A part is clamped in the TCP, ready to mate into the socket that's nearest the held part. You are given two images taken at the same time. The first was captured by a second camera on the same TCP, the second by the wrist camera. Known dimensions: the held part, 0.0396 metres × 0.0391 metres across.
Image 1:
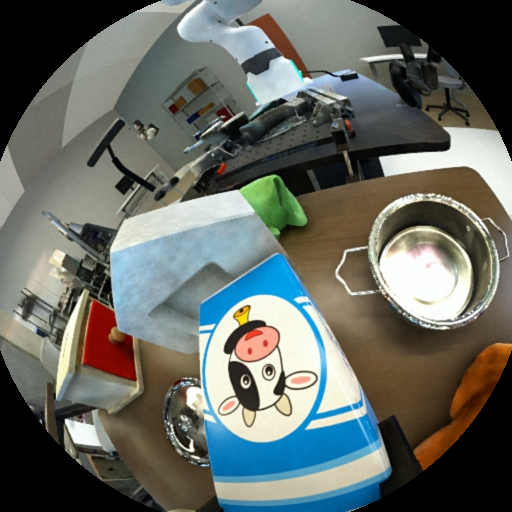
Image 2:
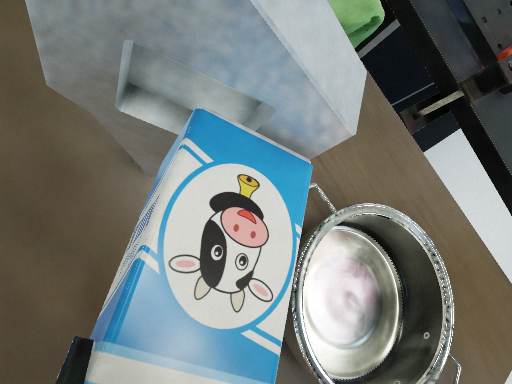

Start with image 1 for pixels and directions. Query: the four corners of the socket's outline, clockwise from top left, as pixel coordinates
(145, 315), (211, 259), (267, 301), (208, 339)
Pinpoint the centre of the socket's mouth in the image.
(208, 310)
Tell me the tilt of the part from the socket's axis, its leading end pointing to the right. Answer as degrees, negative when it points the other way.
7.0
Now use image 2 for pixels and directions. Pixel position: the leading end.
(234, 158)
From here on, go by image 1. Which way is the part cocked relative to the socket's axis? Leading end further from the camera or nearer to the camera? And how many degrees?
Further, 7.4°
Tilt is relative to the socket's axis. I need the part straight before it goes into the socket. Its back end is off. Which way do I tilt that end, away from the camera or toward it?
Away from the camera.
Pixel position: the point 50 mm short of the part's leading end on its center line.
(298, 417)
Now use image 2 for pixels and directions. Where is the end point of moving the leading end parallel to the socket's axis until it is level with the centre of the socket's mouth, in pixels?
(237, 147)
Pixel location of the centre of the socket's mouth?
(187, 109)
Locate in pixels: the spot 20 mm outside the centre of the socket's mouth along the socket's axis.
(166, 170)
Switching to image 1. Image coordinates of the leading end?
(261, 302)
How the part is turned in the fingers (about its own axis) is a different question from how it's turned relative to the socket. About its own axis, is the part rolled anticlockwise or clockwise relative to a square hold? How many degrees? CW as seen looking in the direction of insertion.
Clockwise, 1.4°
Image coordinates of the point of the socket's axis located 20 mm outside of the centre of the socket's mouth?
(218, 350)
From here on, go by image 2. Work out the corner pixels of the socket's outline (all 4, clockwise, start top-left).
(123, 35), (279, 109), (228, 155), (114, 108)
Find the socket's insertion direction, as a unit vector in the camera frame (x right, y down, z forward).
[0.24, -0.92, 0.32]
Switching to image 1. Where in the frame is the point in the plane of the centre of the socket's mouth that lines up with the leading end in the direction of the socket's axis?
(257, 295)
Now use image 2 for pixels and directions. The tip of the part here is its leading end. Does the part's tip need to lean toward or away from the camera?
It needs to lean toward the camera.
